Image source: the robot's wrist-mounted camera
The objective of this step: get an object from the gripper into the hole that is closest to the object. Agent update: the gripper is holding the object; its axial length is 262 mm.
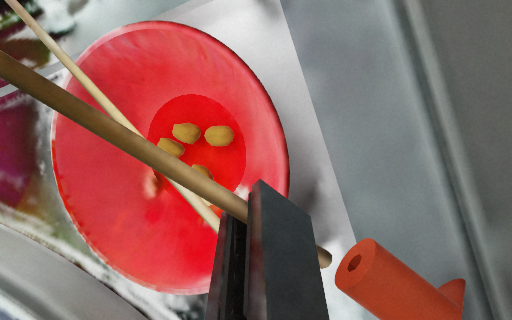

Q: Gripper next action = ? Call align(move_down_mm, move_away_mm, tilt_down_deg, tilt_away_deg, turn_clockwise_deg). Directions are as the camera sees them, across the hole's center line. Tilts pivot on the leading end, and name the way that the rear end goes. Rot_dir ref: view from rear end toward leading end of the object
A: align(-5.5, 3.9, -4, 17, 0)
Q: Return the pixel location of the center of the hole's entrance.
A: [354, 262]
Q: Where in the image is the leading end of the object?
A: [327, 261]
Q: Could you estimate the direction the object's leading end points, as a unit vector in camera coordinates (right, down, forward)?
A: [0.74, 0.50, 0.46]
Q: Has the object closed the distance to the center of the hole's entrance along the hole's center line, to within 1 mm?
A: no
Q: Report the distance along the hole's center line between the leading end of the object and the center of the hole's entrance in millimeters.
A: 10.2 mm
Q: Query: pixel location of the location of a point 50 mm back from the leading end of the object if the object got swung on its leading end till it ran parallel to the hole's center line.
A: [215, 177]
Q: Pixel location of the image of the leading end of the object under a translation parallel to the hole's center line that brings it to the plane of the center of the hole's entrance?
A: [349, 277]
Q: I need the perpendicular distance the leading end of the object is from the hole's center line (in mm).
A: 6.7 mm
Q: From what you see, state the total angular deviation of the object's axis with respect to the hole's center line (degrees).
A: 18 degrees
